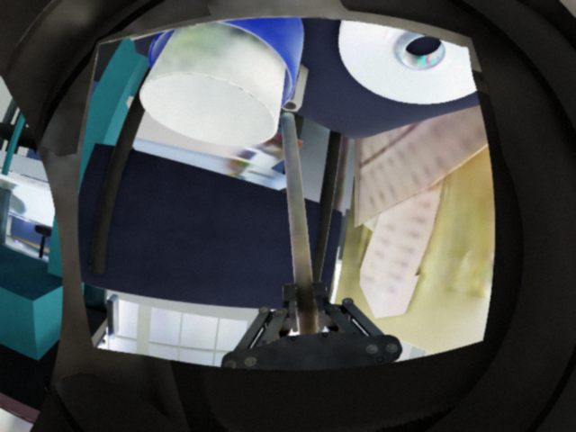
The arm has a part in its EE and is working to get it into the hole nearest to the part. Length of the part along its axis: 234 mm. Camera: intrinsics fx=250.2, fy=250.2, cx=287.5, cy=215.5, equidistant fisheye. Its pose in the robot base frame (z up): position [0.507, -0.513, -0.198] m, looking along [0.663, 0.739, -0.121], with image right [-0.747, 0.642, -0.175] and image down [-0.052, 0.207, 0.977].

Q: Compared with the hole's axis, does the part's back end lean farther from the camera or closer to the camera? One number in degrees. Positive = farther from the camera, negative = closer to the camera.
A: -15

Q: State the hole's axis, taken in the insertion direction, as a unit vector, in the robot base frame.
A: [0.00, 0.00, -1.00]

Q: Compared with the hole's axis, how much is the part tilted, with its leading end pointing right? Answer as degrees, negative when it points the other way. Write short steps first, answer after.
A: Leading end at (287, 116)
50 mm back along its center line: (291, 159)
If it were straight, that would be at (277, 164)
The difference has a component of 12.6 px right
At about 1.14 px/mm, that's 12.6 / 1.14 = 11.1 mm
Its back end leans asin(11.1 / 50) = 13° that way, so its leading end points left
Answer: -13

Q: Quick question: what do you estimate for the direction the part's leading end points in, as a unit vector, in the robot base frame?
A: [0.34, 0.02, -0.94]

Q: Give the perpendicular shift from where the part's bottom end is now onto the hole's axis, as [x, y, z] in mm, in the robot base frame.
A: [-0.2, -0.6, 0.0]

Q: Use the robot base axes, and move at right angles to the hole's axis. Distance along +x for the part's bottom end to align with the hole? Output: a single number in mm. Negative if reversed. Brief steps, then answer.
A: Move right ≈ -0.3 mm, along [-0.69, 0.73, 0.00]
Move farther from the camera ≈ -0.5 mm, along [0.73, 0.69, 0.00]
x: -0.3 × -0.69 + -0.5 × 0.73 = -0.2 mm
Answer: -0.2

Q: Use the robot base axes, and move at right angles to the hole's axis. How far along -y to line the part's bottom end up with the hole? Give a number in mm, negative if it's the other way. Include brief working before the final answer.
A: Move right ≈ -0.3 mm, along [-0.69, 0.73, 0.00]
Move farther from the camera ≈ -0.5 mm, along [0.73, 0.69, 0.00]
y: -0.3 × 0.73 + -0.5 × 0.69 = -0.6 mm
Answer: +0.6
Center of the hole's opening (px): (289, 105)
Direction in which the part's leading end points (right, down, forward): [-0.08, -0.93, 0.35]
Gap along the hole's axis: 12.7 mm
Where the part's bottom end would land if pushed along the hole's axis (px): (289, 106)
